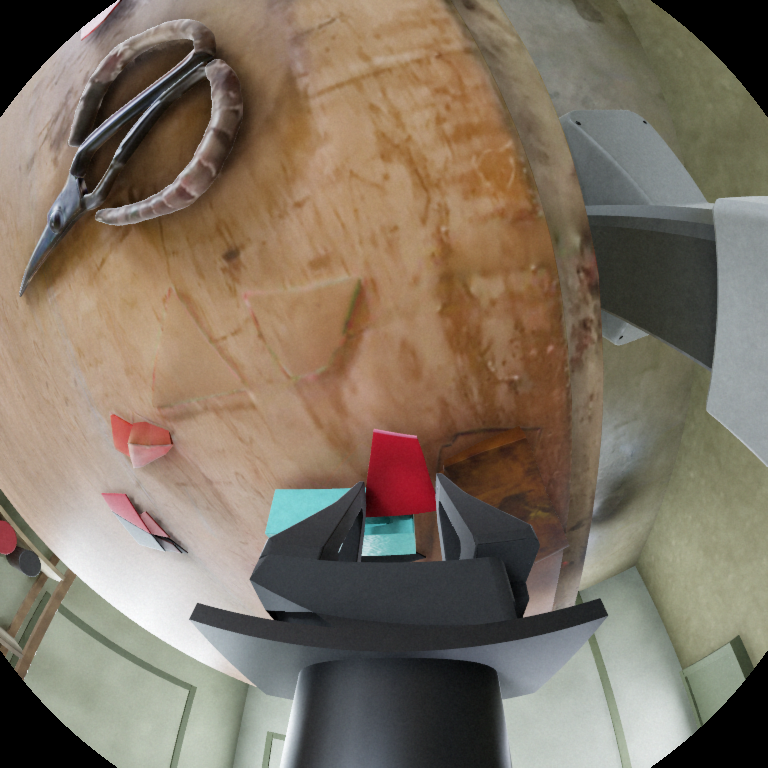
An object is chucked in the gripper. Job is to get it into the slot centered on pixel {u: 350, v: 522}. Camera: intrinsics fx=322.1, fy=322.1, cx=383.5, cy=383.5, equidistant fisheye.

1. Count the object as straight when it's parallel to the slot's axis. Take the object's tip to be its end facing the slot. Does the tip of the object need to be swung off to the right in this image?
Yes.
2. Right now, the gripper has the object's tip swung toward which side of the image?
Left
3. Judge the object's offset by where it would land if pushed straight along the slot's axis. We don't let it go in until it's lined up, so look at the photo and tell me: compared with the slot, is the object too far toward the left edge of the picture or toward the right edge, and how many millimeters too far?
Toward the right edge, 28 mm
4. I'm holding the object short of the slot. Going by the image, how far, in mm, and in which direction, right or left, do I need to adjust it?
28 mm, left
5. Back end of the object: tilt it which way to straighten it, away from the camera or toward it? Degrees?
Toward the camera, 21°
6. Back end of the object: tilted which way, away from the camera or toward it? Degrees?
Away from the camera, 21°
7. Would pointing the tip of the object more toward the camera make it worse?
Yes
